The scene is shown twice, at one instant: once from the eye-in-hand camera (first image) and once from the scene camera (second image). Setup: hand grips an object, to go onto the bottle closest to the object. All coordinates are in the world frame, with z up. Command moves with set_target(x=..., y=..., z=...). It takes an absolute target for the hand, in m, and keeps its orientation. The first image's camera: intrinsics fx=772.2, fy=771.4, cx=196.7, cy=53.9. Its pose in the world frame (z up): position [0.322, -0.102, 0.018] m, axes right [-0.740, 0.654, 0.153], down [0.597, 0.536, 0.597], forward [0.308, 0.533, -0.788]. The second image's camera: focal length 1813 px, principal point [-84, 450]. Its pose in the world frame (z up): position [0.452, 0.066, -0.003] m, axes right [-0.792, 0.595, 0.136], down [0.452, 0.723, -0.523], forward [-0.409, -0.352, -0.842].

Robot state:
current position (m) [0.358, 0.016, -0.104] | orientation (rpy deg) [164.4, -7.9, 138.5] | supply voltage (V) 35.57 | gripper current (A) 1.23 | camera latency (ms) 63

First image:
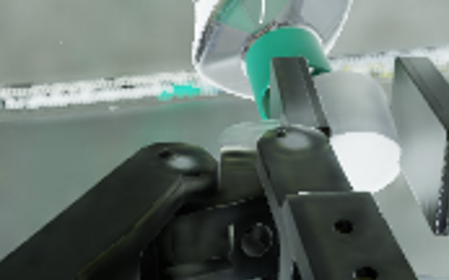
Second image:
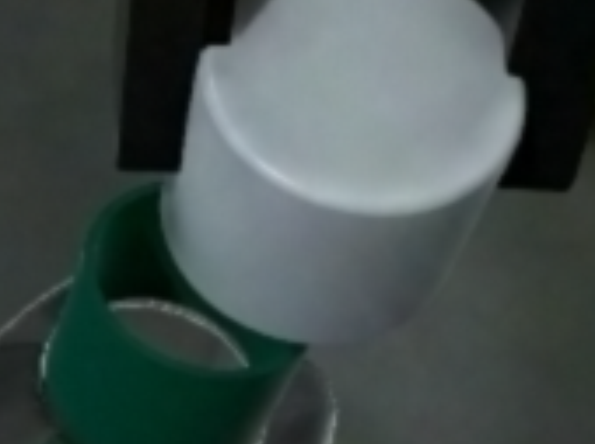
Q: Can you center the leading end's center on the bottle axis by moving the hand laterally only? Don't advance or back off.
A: set_target(x=0.364, y=0.013, z=-0.104)
